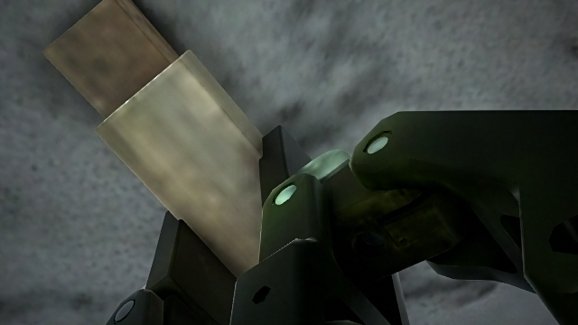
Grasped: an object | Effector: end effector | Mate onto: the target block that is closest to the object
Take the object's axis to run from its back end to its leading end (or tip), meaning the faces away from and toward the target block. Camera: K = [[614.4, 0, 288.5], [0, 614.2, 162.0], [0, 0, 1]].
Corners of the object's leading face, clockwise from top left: (111, 114), (189, 48), (379, 272), (304, 324)
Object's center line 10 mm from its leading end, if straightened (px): (252, 216)
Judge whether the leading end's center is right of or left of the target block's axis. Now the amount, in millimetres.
Right, 24 mm
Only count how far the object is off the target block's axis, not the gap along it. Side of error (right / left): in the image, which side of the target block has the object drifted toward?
Right
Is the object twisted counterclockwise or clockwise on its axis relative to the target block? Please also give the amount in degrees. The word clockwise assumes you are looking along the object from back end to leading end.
Counterclockwise, 1 degree
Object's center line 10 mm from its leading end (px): (249, 213)
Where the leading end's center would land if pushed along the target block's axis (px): (249, 152)
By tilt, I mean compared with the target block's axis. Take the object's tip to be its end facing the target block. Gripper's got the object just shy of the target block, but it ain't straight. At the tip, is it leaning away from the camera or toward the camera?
Away
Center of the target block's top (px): (169, 127)
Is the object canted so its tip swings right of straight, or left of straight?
Right
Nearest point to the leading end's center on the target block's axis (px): (157, 169)
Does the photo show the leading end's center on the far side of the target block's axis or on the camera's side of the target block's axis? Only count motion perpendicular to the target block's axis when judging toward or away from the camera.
Far side
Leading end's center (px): (251, 197)
